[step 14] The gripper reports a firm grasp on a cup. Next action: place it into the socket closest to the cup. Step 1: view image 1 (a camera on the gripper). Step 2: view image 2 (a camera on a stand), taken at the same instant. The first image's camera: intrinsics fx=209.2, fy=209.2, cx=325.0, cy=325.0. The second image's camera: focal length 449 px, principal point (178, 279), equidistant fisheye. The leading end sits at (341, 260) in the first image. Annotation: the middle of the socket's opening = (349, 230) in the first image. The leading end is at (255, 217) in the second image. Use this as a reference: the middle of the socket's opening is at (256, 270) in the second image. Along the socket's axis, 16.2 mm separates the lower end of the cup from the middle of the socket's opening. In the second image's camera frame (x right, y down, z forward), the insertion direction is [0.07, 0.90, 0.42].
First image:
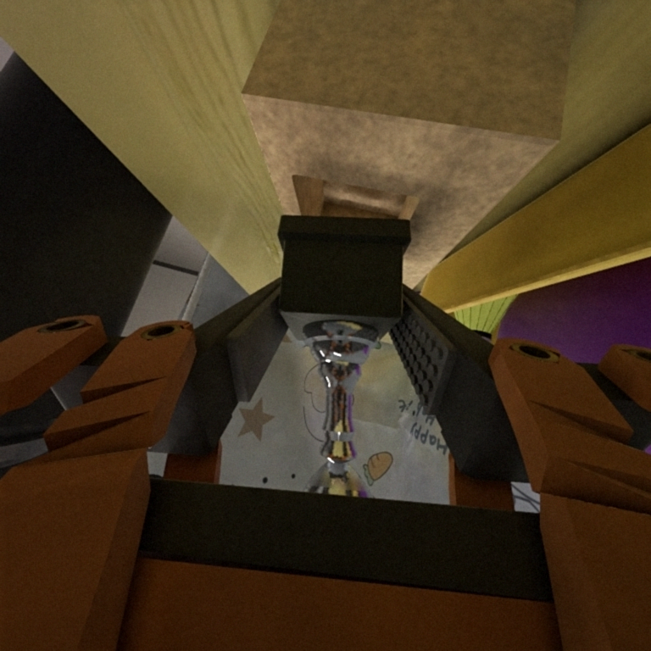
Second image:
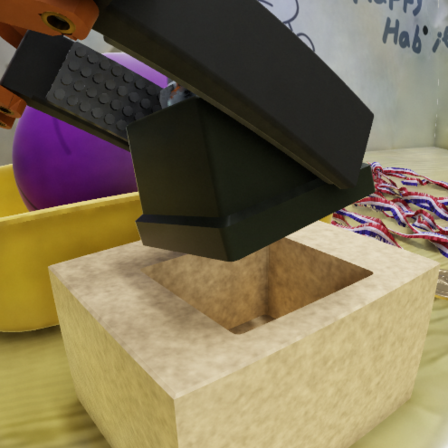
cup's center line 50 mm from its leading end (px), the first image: (335, 368)
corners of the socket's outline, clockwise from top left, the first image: (290, 173), (420, 197), (386, 266), (309, 249)
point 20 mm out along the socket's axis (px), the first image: (339, 268)
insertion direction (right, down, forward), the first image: [0.27, -0.95, 0.16]
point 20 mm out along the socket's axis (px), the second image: (255, 204)
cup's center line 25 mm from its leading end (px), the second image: (231, 130)
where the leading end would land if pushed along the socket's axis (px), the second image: (256, 270)
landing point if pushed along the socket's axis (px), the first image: (349, 230)

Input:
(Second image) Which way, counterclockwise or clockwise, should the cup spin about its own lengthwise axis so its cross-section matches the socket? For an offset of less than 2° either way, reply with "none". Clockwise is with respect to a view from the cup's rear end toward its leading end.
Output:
none

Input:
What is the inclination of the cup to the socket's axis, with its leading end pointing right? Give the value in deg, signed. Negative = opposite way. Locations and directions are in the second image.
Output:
14

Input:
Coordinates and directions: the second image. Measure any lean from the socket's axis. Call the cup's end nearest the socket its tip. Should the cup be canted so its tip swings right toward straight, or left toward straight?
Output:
Left

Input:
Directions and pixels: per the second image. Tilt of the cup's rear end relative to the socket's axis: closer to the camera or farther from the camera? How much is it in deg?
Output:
farther, 4°

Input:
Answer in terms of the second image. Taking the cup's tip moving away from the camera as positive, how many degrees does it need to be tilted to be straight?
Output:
4°
